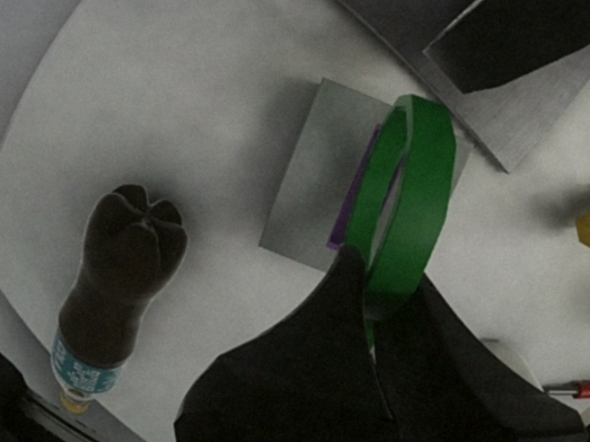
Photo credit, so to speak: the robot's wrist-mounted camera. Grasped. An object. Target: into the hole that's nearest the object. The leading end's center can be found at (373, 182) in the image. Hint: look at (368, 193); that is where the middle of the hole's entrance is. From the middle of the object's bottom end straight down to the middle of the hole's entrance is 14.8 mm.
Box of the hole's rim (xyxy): [329, 129, 409, 253]
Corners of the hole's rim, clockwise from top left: (376, 129), (409, 143), (361, 253), (329, 241)
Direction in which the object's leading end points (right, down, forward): [-0.04, -0.24, 0.97]
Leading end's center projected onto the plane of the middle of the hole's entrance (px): (370, 177)

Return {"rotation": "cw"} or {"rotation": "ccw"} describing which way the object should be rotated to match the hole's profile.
{"rotation": "cw"}

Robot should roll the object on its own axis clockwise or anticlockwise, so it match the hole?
clockwise

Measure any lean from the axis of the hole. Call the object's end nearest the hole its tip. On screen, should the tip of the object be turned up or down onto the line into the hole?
down

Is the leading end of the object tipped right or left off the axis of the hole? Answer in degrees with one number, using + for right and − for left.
-1

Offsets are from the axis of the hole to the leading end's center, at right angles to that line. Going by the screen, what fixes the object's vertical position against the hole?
Bring it lower

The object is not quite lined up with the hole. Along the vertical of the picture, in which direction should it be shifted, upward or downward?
Downward
